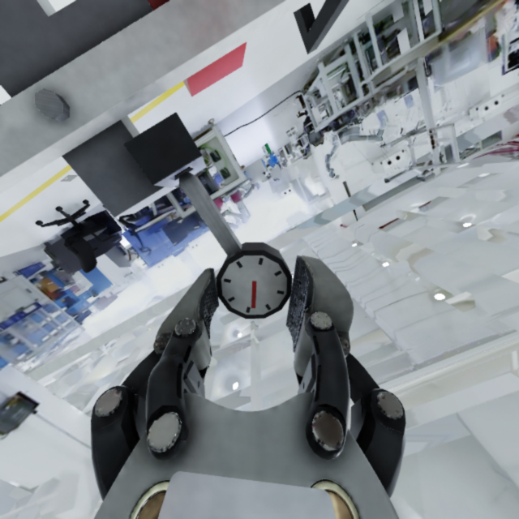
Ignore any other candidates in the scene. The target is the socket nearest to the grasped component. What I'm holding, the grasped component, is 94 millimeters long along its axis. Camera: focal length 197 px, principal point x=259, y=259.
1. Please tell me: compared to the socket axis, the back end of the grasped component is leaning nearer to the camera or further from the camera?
nearer

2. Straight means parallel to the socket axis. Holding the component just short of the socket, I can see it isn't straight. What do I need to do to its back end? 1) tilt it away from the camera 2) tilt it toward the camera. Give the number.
1

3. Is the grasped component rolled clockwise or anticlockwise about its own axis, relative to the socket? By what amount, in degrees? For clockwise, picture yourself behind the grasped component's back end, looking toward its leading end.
Can't tell exactly from this view: probably between 3 degrees anticlockwise and 32 degrees anticlockwise. I'd look again from closer, or from another side.

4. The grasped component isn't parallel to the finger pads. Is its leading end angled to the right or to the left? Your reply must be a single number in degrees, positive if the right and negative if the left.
-31

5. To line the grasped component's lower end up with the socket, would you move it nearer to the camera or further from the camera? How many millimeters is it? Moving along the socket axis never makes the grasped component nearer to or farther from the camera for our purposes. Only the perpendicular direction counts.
Unclear from this view: probably between 3.0 mm nearer and 11.0 mm further. A closer look or another angle would help.

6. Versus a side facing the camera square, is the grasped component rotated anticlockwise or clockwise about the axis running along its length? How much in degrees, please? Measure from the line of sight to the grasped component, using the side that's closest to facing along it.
Hard to tell from this view: probably between 7 degrees anticlockwise and 35 degrees anticlockwise. A closer look or another angle would help.
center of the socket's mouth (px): x=182, y=173
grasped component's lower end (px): x=184, y=174
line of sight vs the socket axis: 81 degrees
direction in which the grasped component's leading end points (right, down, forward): [-0.52, -0.81, -0.26]
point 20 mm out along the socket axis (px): x=203, y=205
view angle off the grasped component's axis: 76 degrees
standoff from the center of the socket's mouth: 1.3 mm
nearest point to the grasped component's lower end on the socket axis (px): x=184, y=175
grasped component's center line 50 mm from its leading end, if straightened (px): x=233, y=250
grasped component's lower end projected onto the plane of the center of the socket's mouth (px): x=182, y=171
